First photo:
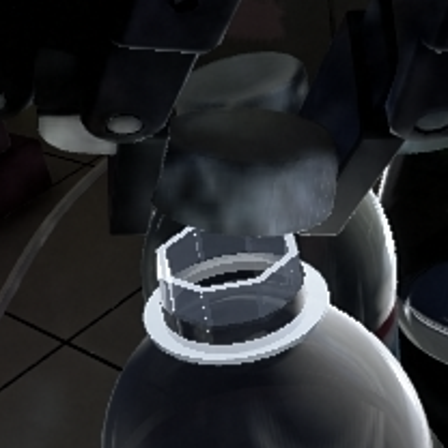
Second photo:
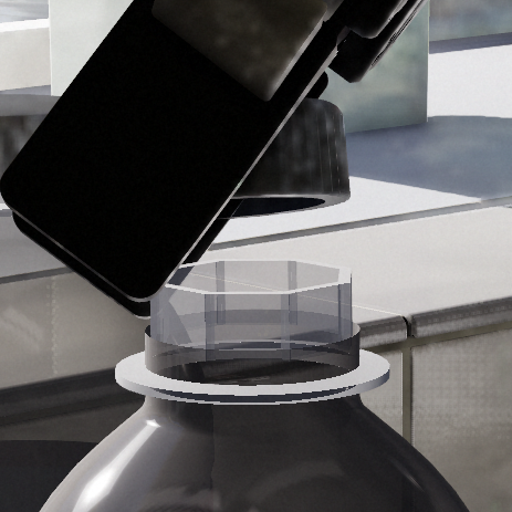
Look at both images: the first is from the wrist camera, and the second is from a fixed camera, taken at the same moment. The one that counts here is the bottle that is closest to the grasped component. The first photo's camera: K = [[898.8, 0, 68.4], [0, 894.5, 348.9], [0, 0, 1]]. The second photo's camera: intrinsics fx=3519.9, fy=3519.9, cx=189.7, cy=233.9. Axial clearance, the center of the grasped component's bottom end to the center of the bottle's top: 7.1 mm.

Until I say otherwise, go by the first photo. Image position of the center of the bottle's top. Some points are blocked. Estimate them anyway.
(224, 250)

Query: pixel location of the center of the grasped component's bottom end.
(239, 199)

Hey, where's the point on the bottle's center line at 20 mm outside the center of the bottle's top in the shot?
(205, 141)

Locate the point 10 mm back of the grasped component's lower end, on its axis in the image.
(245, 141)

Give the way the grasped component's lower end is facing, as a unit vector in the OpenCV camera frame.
[0.00, 0.84, 0.54]

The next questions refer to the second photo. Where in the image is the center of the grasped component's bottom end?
(222, 209)

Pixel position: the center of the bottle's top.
(251, 275)

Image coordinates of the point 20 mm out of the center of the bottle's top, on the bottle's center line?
(250, 103)

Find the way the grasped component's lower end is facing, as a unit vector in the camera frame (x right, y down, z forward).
[0.07, 0.99, -0.08]

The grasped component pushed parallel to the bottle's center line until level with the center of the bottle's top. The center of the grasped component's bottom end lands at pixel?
(223, 269)

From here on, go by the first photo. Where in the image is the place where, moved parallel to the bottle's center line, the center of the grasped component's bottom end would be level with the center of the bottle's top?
(245, 235)

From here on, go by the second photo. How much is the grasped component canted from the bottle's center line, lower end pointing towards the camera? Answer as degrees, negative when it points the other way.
14

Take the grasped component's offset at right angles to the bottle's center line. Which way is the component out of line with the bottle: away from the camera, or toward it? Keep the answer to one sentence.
It is out of line away from the camera.

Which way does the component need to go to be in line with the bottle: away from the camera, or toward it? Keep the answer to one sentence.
It needs to go toward the camera.

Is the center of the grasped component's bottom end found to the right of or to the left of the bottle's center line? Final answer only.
Left

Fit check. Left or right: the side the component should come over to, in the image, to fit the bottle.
Right

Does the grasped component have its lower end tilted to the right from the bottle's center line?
Yes

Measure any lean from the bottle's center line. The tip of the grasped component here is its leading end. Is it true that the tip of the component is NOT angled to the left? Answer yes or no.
yes
